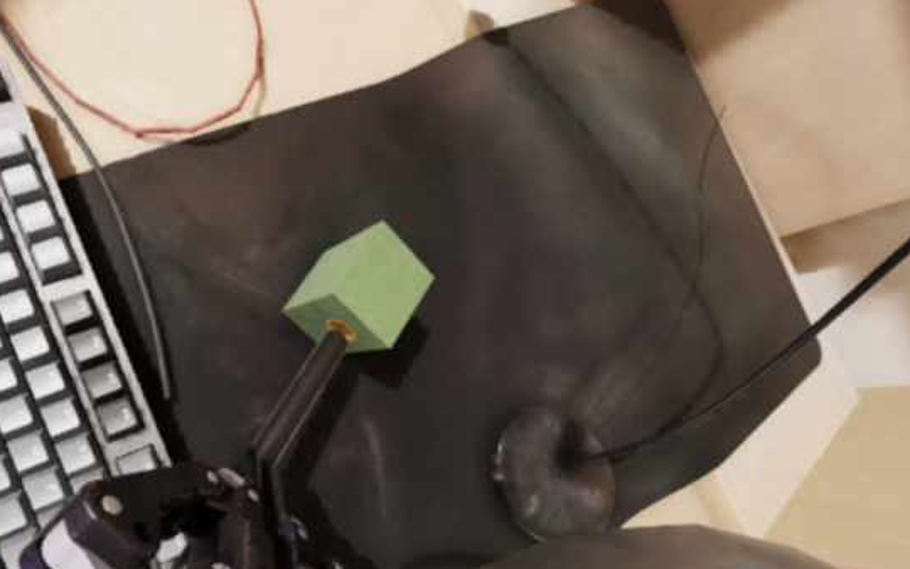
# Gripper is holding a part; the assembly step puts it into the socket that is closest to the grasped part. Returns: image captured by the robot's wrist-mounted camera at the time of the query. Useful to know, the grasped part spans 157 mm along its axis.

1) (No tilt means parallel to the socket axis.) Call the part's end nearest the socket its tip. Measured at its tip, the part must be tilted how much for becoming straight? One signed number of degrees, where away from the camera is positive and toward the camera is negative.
-9.0°
